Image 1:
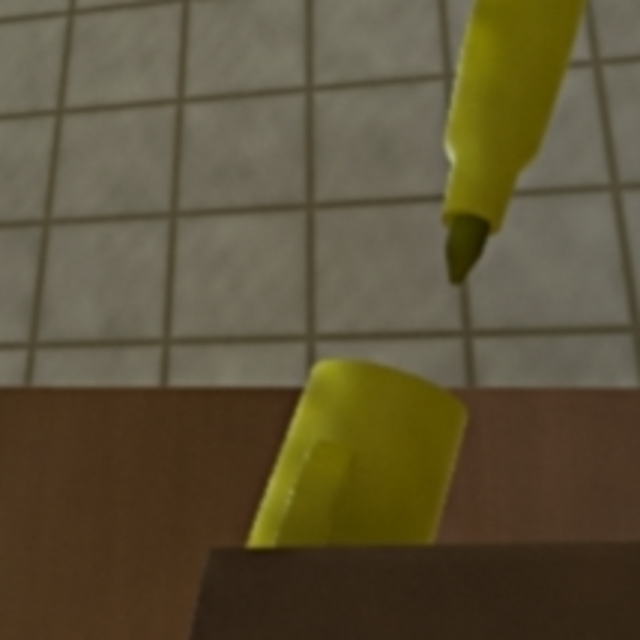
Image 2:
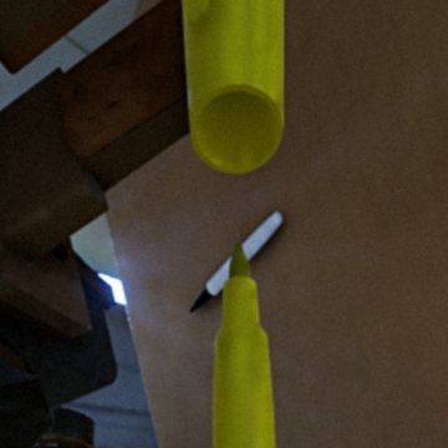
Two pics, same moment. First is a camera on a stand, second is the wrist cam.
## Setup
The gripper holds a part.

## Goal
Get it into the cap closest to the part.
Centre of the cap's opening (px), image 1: (387, 394)
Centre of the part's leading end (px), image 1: (455, 282)
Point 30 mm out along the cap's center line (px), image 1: (482, 102)
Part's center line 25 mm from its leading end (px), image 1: (516, 47)
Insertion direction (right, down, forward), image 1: [-0.36, 0.90, -0.26]
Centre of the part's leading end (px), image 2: (238, 245)
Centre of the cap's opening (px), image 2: (236, 134)
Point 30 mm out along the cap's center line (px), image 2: (242, 358)
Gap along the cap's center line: 12.5 mm
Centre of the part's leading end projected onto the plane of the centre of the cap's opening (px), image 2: (236, 154)
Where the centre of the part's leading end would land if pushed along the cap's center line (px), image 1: (415, 410)

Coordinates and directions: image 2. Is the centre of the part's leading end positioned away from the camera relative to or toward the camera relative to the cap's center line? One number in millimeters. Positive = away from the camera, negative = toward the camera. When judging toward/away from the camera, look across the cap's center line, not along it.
3.2

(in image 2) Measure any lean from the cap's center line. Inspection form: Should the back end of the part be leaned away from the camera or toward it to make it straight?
The back end should be leaned 3.3° away from the camera.

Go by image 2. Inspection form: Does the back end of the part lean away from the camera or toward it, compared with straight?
The back end leans 3.3° toward the camera.

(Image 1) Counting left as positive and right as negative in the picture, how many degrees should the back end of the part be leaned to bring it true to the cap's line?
-2.5°

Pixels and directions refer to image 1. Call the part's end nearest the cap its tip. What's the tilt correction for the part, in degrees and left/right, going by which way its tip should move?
2.5° left

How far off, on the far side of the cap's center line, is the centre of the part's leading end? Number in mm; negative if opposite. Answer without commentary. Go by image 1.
1.9

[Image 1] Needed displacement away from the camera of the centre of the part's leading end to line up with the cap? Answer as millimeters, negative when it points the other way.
-1.9
